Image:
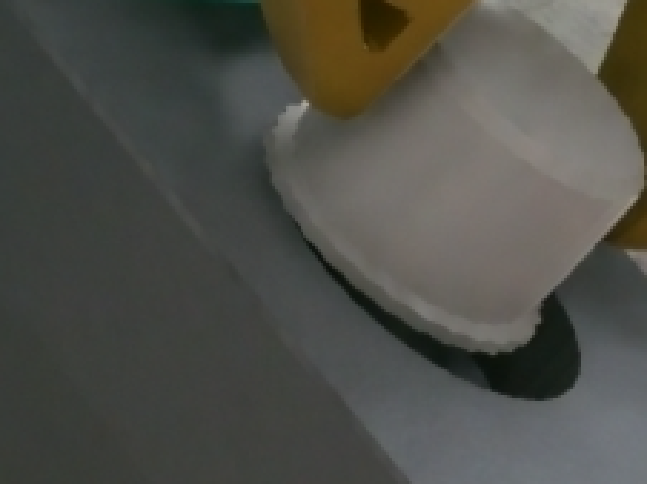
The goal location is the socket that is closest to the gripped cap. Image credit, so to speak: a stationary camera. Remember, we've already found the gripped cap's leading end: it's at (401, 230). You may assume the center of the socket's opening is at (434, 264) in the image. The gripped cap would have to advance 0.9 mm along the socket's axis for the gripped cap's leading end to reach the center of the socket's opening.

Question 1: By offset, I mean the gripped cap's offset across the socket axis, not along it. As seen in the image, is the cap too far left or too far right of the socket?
Too far left

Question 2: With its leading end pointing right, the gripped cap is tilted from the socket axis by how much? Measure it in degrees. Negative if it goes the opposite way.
-1

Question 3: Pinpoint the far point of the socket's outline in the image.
(478, 209)

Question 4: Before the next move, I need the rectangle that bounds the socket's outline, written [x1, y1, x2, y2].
[280, 136, 580, 399]

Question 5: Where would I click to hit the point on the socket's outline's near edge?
(384, 328)

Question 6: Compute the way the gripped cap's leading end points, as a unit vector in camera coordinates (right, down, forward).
[-0.63, 0.68, 0.39]

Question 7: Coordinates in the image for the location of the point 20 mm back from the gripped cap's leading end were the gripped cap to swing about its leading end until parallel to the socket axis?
(523, 81)

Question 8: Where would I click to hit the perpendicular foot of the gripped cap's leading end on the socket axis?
(440, 258)
